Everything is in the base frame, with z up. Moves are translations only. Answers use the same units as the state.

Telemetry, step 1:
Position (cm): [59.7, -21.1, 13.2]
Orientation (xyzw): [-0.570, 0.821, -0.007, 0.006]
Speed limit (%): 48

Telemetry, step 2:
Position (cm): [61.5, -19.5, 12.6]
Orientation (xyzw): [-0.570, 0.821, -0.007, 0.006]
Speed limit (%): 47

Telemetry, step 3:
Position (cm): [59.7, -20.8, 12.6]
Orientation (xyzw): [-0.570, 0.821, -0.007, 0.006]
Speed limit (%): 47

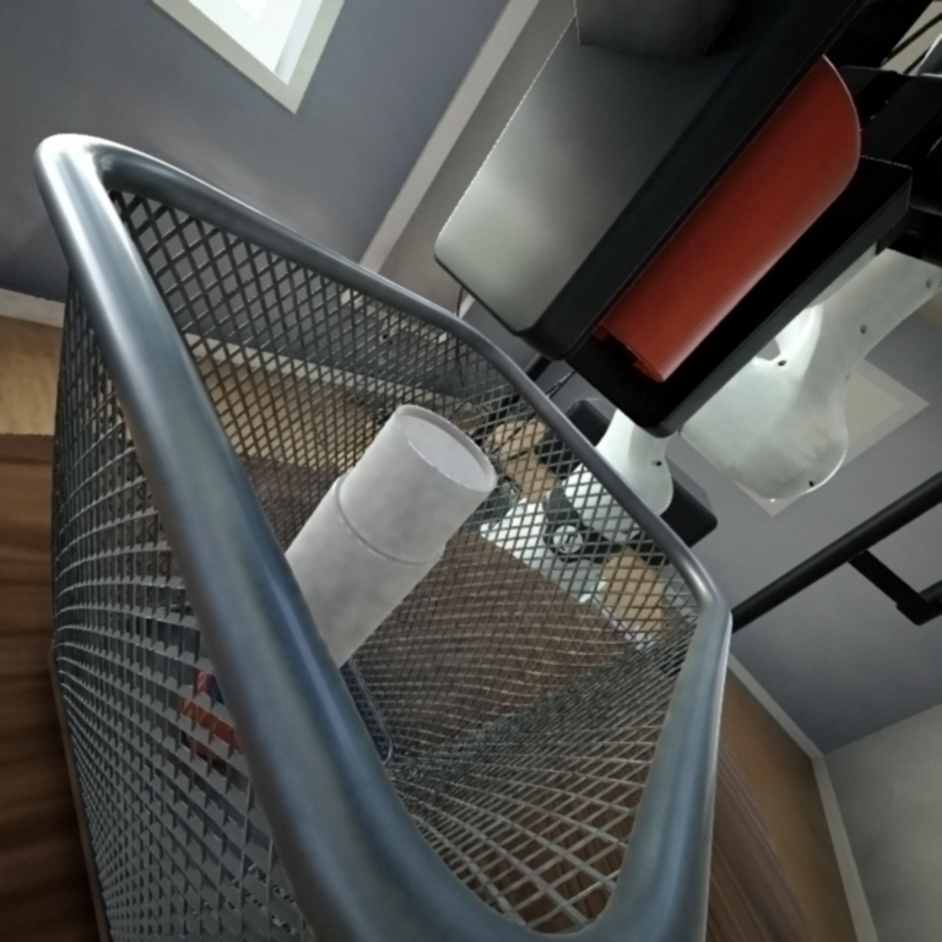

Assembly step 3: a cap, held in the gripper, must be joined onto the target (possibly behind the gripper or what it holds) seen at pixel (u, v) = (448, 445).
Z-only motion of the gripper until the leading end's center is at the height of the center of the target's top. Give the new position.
[59.7, -20.8, 9.6]
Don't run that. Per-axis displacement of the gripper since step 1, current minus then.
[0.0, 0.3, -0.6]
